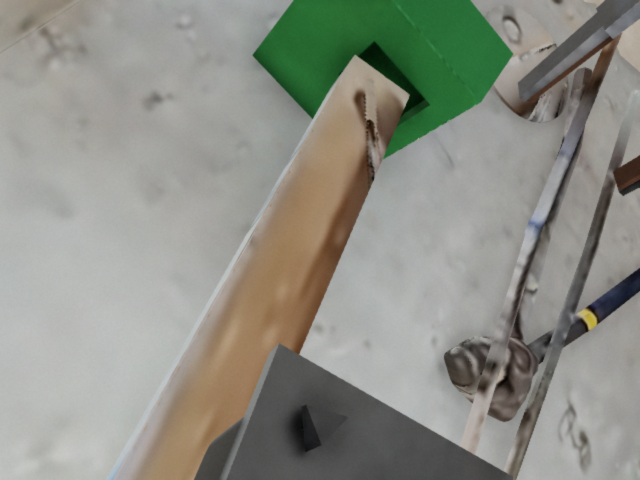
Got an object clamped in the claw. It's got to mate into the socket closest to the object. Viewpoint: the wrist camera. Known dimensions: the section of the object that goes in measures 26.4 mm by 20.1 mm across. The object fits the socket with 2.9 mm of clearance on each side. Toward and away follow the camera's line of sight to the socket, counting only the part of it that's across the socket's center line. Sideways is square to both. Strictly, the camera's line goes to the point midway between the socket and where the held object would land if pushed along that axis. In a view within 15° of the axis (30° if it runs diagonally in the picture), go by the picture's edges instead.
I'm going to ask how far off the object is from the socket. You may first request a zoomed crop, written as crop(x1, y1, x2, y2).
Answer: crop(190, 0, 470, 280)
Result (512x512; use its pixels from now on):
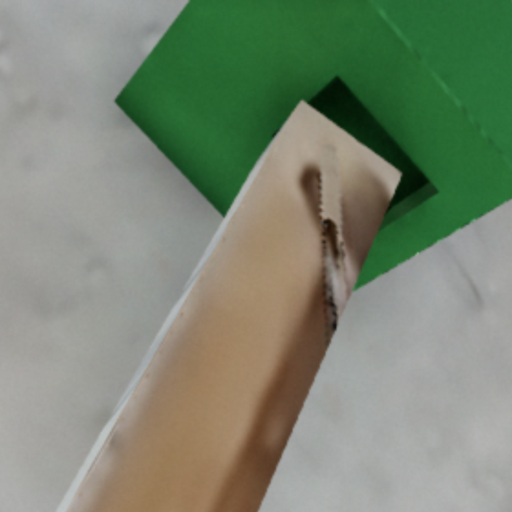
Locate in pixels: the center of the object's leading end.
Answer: [328, 165]
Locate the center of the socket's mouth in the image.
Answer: [352, 162]
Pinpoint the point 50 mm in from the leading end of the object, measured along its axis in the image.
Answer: [242, 319]
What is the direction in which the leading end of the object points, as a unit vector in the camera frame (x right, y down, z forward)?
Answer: [0.38, -0.73, 0.56]
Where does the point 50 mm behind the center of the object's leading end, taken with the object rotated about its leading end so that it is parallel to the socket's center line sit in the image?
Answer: [202, 312]
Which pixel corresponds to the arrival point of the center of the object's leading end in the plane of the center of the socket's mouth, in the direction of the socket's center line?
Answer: [340, 151]
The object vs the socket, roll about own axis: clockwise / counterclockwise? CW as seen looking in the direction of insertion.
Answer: Counterclockwise
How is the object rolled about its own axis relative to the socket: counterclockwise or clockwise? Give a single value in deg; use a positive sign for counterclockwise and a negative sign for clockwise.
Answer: 8
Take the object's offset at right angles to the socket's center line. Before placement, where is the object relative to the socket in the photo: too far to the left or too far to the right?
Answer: It's too far to the left.
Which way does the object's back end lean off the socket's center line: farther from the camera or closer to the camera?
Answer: Closer
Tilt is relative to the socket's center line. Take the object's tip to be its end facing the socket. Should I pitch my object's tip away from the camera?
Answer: No.
